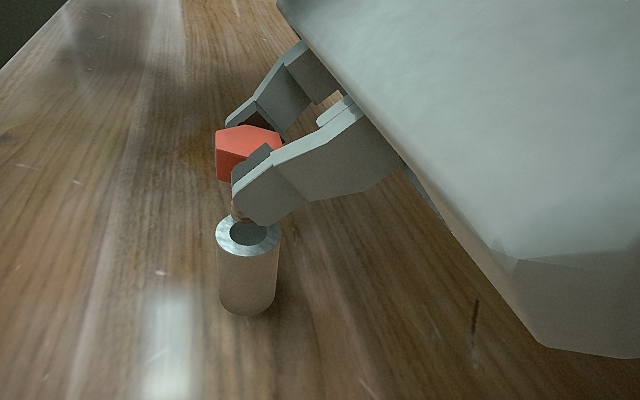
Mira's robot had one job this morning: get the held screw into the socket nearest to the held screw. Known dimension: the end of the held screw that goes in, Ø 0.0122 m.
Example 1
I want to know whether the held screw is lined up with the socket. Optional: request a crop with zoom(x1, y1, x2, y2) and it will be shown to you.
zoom(130, 100, 320, 290)
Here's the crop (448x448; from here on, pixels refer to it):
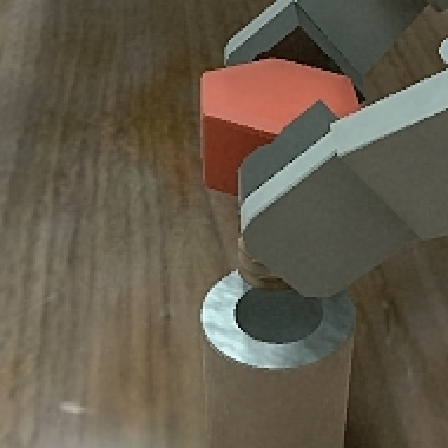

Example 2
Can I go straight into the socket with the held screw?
Not yet. Tilt the held screw's top 4 degrees nearer to the camera, pivoting on its lower end. Shift the held screw 6.2 mm nearer to the camera. Then slide it straight in.

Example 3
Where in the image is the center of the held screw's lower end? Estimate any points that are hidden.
(274, 273)

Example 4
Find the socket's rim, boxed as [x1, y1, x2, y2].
[234, 281, 323, 344]

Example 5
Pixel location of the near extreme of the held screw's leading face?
(274, 296)

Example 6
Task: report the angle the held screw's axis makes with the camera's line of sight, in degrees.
52

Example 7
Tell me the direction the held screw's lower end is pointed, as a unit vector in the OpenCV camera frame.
[-0.15, 0.81, 0.57]

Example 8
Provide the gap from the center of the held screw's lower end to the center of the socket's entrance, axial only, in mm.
3.0

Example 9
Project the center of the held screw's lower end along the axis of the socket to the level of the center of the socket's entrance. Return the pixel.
(274, 286)

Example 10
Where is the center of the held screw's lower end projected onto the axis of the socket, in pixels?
(279, 298)

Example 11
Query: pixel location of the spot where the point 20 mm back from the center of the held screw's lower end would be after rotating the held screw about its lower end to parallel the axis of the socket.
(275, 179)
